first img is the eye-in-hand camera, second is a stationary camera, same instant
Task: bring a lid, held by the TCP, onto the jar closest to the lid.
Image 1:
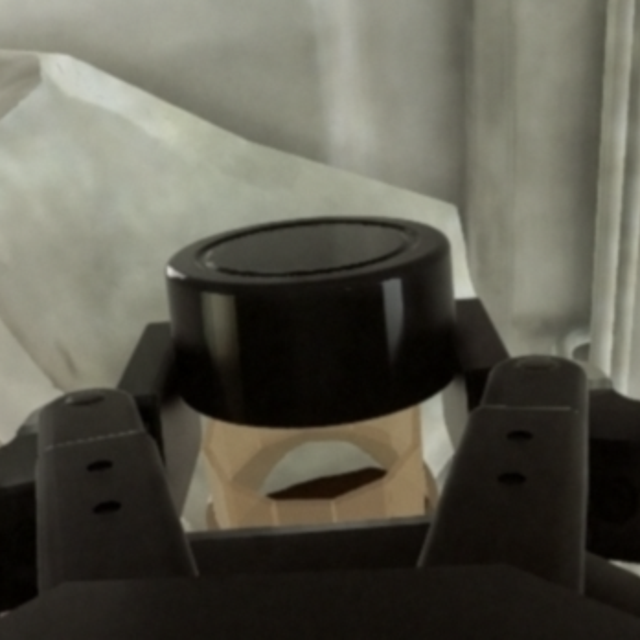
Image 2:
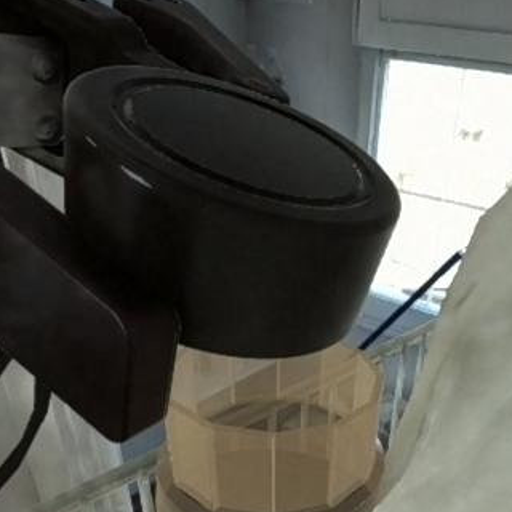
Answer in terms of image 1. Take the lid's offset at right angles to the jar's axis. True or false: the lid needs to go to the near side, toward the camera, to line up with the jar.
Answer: False
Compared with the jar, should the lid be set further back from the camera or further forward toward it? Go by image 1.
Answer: Further back
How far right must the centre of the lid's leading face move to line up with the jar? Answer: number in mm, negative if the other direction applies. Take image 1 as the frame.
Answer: -1.9
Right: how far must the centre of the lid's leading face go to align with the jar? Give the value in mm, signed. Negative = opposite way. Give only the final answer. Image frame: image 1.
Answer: -1.9
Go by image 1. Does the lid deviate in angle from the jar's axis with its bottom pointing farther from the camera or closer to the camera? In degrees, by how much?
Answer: 17° closer
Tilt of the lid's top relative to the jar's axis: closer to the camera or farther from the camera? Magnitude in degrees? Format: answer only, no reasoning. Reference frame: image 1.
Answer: 17° farther
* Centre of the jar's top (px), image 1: (312, 425)
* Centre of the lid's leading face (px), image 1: (318, 371)
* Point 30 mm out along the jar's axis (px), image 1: (296, 279)
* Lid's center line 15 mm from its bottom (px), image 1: (309, 279)
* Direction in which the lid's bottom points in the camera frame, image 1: [0.09, 0.98, 0.19]
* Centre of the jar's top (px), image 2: (275, 372)
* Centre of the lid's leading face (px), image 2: (228, 267)
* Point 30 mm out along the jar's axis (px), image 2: (274, 192)
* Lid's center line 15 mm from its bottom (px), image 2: (247, 177)
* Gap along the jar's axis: 17.3 mm
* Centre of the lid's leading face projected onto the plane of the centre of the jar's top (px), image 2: (233, 362)
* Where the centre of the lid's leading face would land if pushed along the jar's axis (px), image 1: (327, 454)
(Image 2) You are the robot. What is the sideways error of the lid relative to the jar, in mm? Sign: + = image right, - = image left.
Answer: -7.0 mm
